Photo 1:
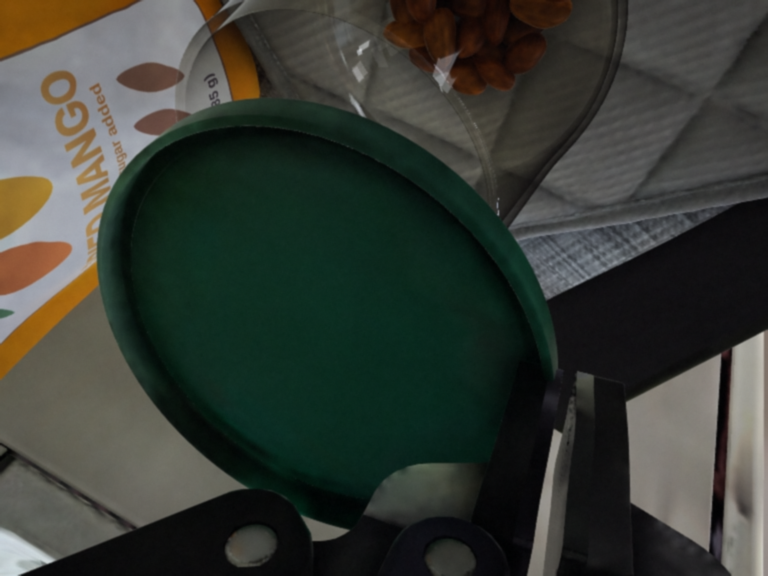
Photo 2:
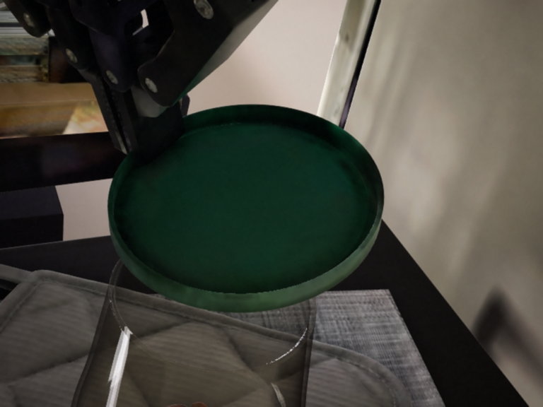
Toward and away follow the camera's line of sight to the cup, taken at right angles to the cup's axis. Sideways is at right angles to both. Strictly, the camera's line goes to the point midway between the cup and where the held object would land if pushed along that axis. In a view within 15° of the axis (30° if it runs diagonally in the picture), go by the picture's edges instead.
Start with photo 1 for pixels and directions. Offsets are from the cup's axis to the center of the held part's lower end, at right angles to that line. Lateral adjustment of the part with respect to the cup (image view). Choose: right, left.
Left
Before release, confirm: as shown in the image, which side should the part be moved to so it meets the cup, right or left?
Left
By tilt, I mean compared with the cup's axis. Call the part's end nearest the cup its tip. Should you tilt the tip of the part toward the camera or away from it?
toward
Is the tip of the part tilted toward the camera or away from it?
away
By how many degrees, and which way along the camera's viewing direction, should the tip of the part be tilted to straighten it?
12° toward the camera
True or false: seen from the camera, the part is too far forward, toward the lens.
False
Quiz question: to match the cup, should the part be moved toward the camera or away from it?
Toward it
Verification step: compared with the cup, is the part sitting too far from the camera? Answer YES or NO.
YES
